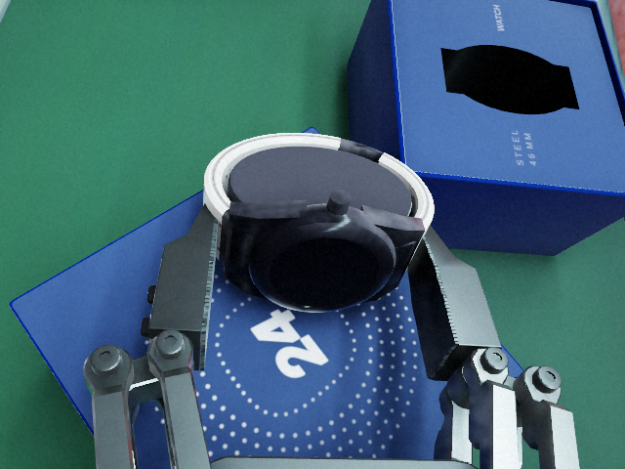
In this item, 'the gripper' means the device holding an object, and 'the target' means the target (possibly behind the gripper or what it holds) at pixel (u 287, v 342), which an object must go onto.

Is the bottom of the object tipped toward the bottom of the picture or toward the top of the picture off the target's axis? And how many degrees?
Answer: Down, 20 degrees
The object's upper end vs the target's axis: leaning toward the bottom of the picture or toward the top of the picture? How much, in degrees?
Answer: Up, 20 degrees
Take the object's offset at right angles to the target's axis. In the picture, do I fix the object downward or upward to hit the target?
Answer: Fix it downward in the picture.
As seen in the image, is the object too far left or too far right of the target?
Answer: Too far right
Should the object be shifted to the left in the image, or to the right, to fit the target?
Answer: It should be shifted to the left.
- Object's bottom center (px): (309, 305)
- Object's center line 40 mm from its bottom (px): (334, 219)
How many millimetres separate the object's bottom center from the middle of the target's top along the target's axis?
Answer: Unclear from nearly end-on: about 3 to 22 mm. A side view would help.
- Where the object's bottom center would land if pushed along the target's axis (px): (304, 311)
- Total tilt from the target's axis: 20 degrees
